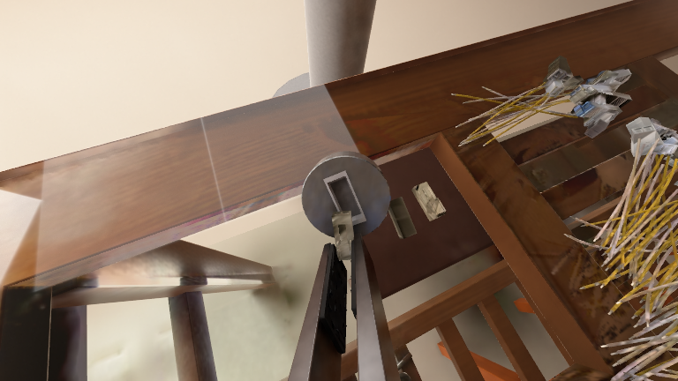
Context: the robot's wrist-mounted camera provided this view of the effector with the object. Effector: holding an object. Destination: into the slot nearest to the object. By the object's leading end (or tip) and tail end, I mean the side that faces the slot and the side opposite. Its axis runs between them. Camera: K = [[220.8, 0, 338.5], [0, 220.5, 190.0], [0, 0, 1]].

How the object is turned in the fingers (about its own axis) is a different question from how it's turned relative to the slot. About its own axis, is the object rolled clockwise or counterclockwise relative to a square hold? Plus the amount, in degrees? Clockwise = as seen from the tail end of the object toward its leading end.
15 degrees clockwise
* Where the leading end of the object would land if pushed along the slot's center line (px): (345, 227)
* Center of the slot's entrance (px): (345, 200)
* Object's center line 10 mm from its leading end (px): (343, 240)
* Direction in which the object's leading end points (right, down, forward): [0.09, -0.23, 0.97]
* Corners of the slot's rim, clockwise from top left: (327, 183), (345, 175), (363, 217), (345, 223)
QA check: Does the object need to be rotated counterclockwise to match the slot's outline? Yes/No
Yes
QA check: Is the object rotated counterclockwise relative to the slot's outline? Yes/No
No
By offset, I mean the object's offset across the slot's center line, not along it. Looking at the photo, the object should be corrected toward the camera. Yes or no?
Yes
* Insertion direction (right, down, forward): [0.06, -0.31, 0.95]
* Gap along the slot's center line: 6.5 mm
